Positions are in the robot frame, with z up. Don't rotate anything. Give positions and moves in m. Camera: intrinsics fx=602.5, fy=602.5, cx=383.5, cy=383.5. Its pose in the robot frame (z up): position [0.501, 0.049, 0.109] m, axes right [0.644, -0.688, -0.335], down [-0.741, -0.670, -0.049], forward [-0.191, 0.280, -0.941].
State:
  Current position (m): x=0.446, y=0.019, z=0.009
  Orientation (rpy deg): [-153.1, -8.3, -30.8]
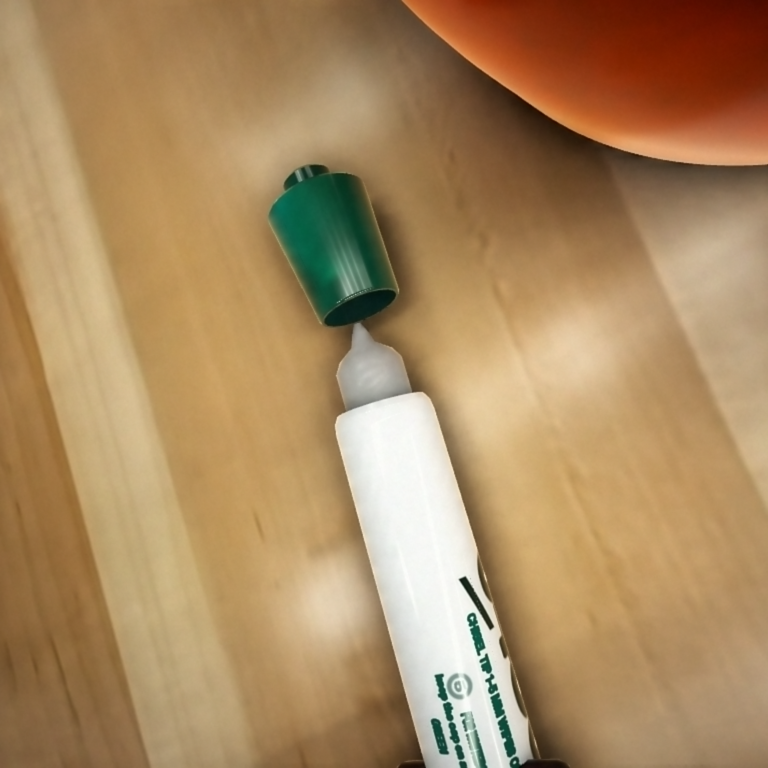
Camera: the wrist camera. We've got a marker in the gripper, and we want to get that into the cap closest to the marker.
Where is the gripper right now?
x=0.446, y=0.019, z=0.009
